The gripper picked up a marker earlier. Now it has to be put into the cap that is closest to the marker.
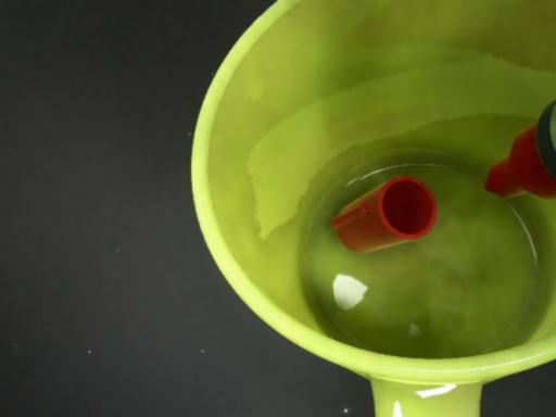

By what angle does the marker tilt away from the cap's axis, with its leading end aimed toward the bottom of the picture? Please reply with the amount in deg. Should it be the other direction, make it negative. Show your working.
Leading end at (486, 188)
10 mm back along its center line: (516, 174)
If it were straight, that would be at (518, 175)
The difference has a component of 1.7 px toward the top of the picture
At about 5.07 px/mm, that's 1.7 / 5.07 = 0.3 mm
Its rear end leans asin(0.3 / 10) = 2° that way, so its leading end points toward the bottom of the picture
Answer: +2
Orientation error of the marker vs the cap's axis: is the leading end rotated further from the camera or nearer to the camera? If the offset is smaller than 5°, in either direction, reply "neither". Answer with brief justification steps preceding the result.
Leading end at (486, 188)
10 mm back along its center line: (516, 174)
If it were straight, that would be at (518, 175)
The difference has a component of 1.9 px nearer to the camera
At about 4.05 px/mm, that's 1.9 / 4.05 = 0.5 mm
Its rear end leans asin(0.5 / 10) = 3° that way, so its leading end points further from the camera
Answer: neither
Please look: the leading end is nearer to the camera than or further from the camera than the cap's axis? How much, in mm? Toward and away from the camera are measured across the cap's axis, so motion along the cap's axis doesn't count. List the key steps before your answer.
Leading end at (486, 188), cap at (408, 207)
Gap along the axis ≈ 30.0 mm
Pushed straight in, it lands at (416, 214)
Its miss has a component of 4.2 px further from the camera
Scale that way ≈ 3.19 px/mm
Offset = 4.2 / 3.19 = 1.3 mm
Answer: 1.3 mm further
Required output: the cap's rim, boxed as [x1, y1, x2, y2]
[383, 180, 432, 234]
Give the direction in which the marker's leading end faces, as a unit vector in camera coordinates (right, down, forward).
[-0.20, 0.22, 0.95]
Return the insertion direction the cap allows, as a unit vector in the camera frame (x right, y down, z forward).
[-0.25, 0.21, 0.95]
